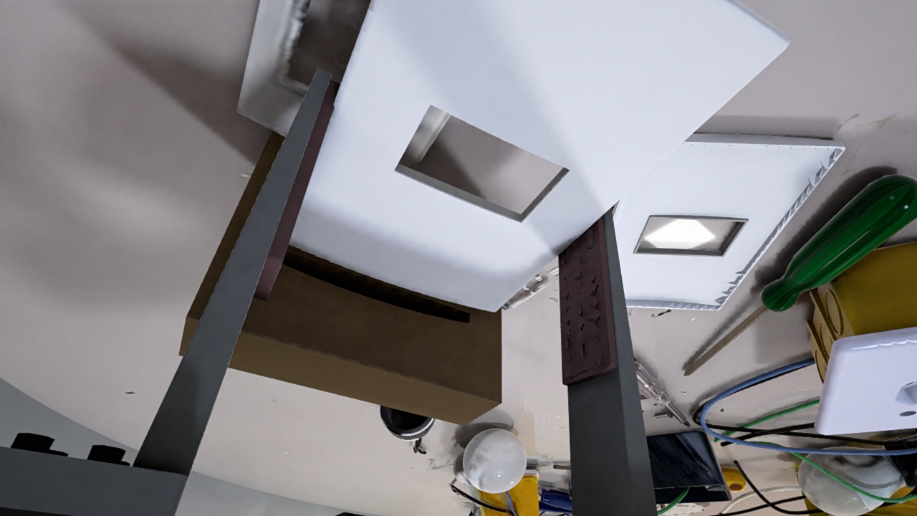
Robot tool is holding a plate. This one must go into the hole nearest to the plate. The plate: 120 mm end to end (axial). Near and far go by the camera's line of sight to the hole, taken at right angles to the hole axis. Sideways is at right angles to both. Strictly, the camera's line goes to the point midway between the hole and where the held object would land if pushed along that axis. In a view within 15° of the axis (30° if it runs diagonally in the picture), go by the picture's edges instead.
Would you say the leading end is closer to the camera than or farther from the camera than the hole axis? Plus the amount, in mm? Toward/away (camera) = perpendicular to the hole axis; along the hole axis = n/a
1.6 mm closer
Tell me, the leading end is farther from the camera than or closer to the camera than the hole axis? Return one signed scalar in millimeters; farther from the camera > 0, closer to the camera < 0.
-1.6
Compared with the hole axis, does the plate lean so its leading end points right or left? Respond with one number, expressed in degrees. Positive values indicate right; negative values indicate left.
1
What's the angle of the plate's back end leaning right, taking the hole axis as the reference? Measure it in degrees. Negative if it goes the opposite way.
-1
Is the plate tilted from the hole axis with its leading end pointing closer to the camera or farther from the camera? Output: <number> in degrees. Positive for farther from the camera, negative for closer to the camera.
0
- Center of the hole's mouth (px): (375, 290)
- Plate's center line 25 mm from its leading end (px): (426, 238)
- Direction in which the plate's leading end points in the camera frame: [-0.46, 0.54, 0.71]
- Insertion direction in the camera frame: [-0.48, 0.53, 0.70]
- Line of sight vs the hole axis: 36 deg
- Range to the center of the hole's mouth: 18.8 cm
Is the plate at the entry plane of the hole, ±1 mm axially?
No
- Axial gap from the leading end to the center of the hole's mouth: 14.9 mm
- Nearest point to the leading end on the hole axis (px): (390, 270)
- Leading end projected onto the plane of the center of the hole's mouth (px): (381, 299)
